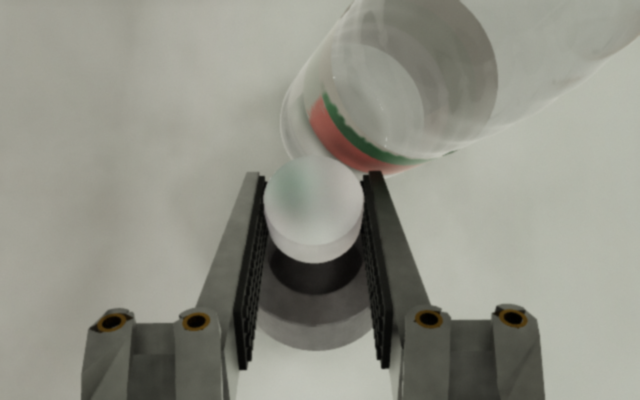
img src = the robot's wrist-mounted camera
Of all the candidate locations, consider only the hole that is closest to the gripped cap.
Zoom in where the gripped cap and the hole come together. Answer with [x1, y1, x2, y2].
[260, 150, 450, 340]
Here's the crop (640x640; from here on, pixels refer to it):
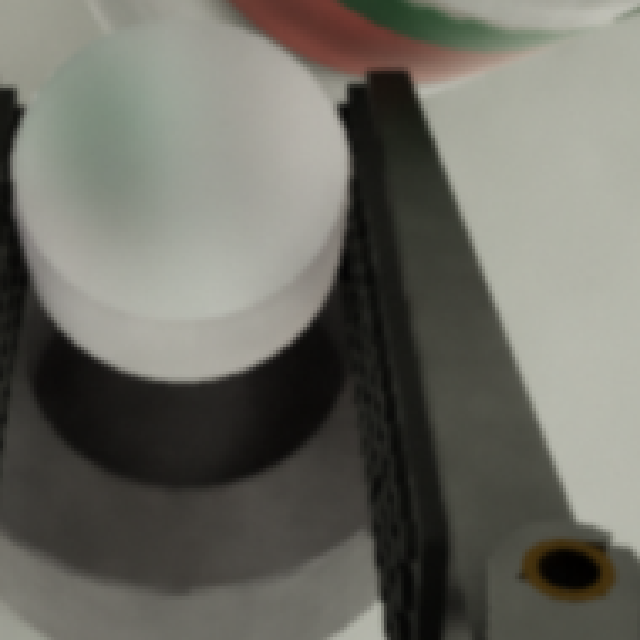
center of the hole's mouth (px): [187, 341]
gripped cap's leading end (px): [183, 237]
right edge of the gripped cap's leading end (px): [338, 230]
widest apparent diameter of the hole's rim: 326 px
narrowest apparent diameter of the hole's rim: 279 px
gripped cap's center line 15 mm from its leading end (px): [181, 178]
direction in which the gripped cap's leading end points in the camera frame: [0.00, 0.42, 0.91]
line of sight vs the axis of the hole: 31 deg
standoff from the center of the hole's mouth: 17.9 mm
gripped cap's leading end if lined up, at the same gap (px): [183, 252]
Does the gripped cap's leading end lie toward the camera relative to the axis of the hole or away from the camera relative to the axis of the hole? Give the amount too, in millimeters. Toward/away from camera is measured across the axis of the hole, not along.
away, 1.9 mm
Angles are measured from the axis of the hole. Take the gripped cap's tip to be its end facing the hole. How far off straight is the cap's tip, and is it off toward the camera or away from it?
12°, away from the camera
